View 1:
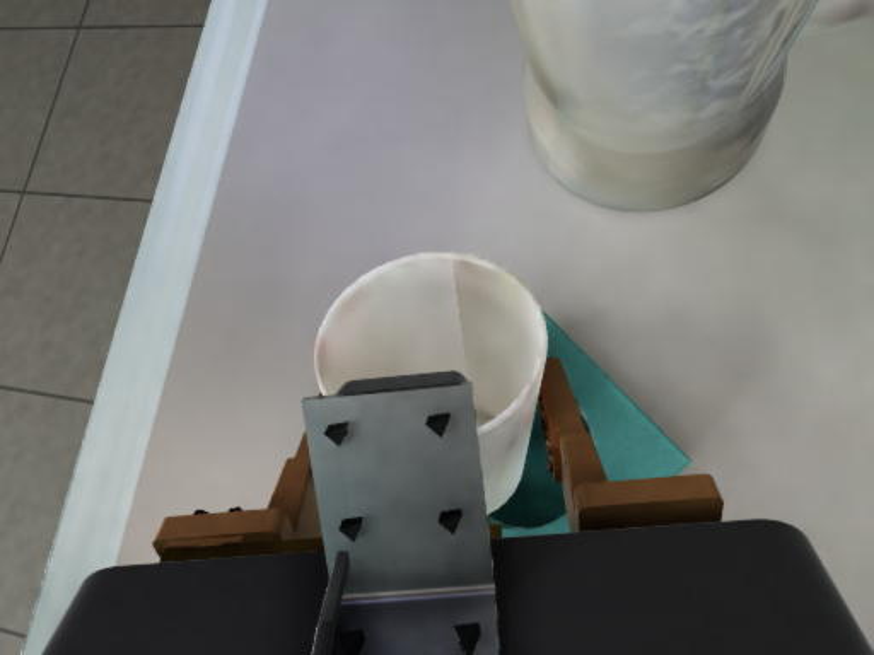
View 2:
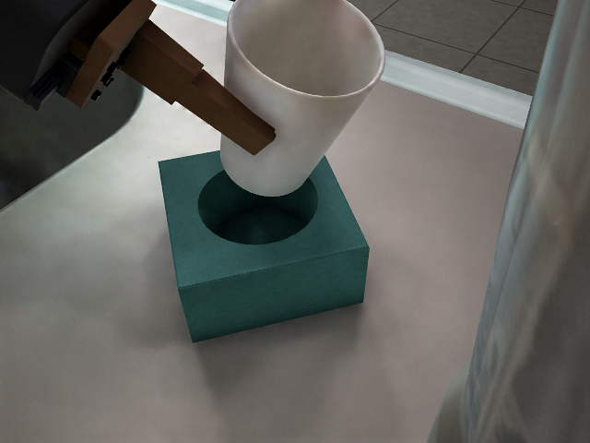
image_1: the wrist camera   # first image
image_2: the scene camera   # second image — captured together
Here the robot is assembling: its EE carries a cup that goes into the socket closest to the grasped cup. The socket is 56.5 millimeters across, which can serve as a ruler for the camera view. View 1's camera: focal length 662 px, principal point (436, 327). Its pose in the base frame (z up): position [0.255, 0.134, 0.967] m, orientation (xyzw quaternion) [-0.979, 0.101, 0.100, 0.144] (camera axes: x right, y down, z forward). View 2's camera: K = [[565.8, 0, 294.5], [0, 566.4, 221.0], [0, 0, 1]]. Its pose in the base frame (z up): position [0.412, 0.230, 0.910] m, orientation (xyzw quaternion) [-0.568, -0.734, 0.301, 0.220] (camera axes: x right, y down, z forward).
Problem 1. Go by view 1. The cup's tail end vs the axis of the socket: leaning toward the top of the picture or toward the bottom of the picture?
Up
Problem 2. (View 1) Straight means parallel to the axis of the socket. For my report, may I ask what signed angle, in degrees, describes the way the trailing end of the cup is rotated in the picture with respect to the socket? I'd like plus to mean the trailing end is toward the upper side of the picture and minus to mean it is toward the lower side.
+20°
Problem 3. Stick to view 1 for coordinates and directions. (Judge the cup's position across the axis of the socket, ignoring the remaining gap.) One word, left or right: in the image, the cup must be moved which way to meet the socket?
right
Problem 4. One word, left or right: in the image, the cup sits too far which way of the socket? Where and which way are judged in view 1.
left
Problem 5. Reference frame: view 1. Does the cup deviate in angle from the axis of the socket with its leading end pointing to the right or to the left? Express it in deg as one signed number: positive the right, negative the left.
-4
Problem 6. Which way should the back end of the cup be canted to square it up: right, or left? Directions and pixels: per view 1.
It should be canted left.
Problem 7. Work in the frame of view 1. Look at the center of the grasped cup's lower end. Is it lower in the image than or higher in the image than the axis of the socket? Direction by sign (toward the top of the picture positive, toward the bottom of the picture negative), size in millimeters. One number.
-5
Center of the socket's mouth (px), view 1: (514, 447)
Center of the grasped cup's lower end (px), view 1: (461, 460)
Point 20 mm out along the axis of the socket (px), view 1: (508, 442)
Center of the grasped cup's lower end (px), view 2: (265, 158)
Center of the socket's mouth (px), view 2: (258, 199)
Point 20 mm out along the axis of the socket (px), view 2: (255, 167)
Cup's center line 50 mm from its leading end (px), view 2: (291, 86)
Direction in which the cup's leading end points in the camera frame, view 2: [-0.26, 0.50, 0.83]
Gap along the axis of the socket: 9 mm
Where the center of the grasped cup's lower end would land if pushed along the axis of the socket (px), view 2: (266, 173)
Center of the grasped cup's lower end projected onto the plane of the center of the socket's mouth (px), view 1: (466, 462)
